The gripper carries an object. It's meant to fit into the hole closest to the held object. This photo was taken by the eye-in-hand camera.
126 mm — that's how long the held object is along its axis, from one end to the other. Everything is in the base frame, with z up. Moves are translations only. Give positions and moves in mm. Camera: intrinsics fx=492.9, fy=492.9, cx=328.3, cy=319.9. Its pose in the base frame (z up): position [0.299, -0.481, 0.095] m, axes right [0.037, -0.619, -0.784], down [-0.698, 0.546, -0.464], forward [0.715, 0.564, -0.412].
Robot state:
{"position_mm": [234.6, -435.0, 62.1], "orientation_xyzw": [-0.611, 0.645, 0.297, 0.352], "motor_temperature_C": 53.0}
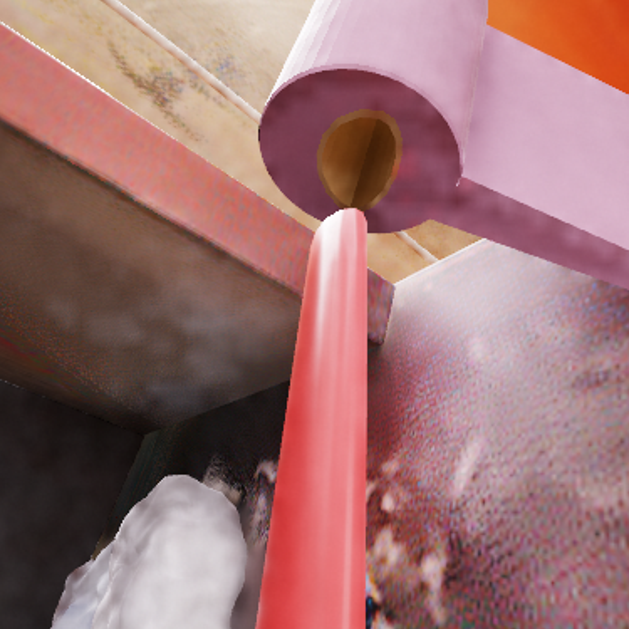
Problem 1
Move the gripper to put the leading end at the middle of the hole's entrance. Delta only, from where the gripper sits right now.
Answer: [21.9, -1.9, -1.9]
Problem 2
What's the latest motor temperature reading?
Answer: 53.0 C
